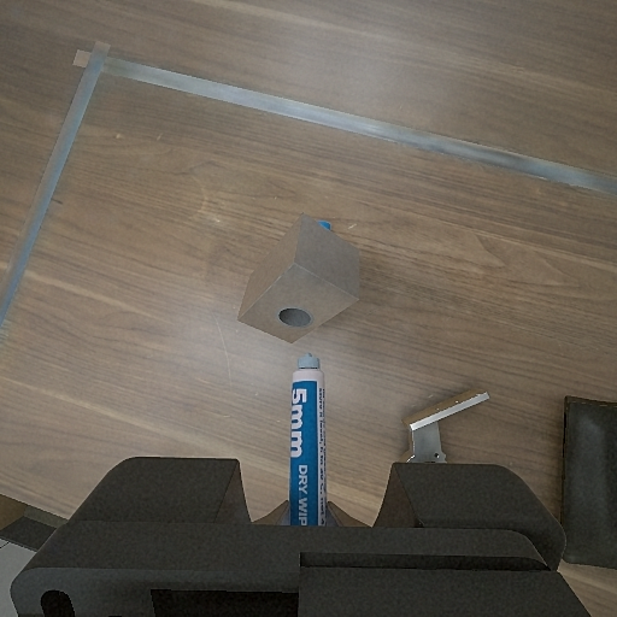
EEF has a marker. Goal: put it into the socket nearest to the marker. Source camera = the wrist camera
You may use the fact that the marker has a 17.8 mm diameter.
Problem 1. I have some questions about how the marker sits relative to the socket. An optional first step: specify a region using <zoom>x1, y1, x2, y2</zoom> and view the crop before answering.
<zoom>150, 220, 440, 510</zoom>
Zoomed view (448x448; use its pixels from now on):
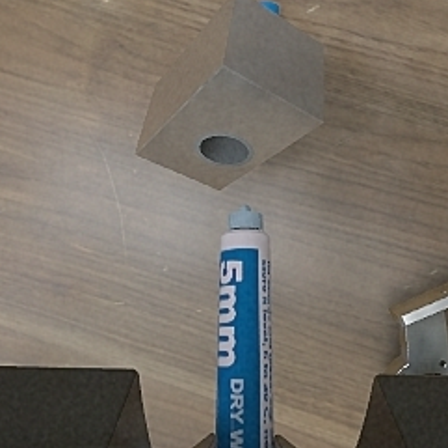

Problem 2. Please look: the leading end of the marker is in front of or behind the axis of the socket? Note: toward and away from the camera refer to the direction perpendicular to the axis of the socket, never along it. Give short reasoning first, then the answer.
Leading end at (245, 204), socket at (223, 150)
Gap along the axis ≈ 31.1 mm
Pushed straight in, it lands at (253, 136)
Its miss has a component of 17.7 px toward the viewer
Scale that way ≈ 1.34 px/mm
Offset = 17.7 / 1.34 = 13.2 mm
Answer: in front

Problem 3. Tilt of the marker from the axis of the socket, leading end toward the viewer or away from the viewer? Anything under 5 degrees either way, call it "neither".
toward

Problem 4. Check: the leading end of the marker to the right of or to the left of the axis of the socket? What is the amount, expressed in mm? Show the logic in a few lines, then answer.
Leading end at (245, 204), socket at (223, 150)
Gap along the axis ≈ 31.1 mm
Pushed straight in, it lands at (253, 136)
Its miss has a component of 27.2 px to the right
Scale that way ≈ 2.36 px/mm
Offset = 27.2 / 2.36 = 11.5 mm
Answer: right, 11.5 mm

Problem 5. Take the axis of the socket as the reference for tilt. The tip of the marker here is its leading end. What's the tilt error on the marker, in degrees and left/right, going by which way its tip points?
7° left
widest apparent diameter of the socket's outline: 49 px
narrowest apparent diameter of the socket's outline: 27 px
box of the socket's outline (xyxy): [199, 135, 248, 164]
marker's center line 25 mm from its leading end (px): (245, 274)
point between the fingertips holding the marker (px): (242, 447)
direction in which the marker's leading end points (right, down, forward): [0.00, -0.90, 0.43]
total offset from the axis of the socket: 17.5 mm
